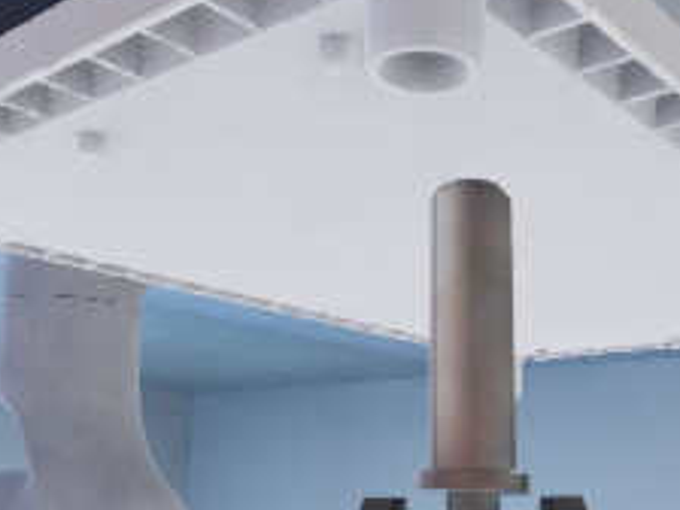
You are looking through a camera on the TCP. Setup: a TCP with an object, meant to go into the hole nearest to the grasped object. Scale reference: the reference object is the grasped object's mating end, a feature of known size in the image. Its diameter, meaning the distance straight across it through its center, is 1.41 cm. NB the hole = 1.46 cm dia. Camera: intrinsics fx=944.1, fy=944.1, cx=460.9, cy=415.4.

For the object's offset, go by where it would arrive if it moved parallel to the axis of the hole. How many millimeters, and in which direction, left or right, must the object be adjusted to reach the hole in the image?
8 mm, left
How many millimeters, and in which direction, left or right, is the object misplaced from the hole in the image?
8 mm, right
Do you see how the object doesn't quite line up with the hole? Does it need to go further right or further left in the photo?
It needs to go further left.
